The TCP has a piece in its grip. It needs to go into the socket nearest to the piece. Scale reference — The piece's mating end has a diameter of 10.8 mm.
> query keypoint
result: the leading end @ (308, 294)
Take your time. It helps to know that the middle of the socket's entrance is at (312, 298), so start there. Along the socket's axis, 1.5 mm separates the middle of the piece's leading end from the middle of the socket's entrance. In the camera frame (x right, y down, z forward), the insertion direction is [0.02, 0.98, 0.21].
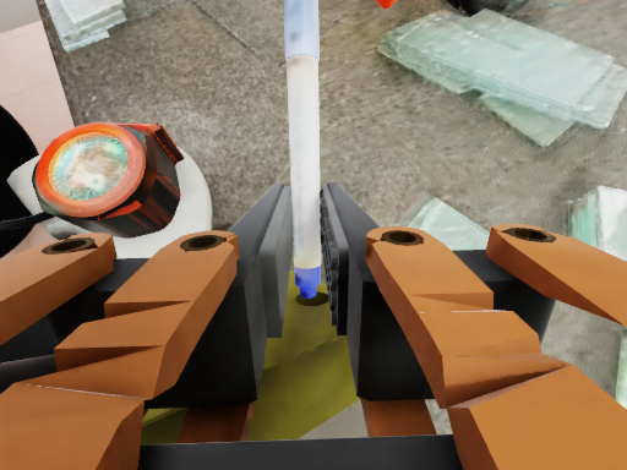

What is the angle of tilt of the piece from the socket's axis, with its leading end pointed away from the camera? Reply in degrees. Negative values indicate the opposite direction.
0.0
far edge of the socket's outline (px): (311, 291)
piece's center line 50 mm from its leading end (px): (305, 170)
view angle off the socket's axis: 65.4°
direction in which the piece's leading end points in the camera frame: [0.02, 0.98, 0.20]
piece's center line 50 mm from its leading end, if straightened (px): (304, 170)
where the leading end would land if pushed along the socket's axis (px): (308, 298)
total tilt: 0.2°
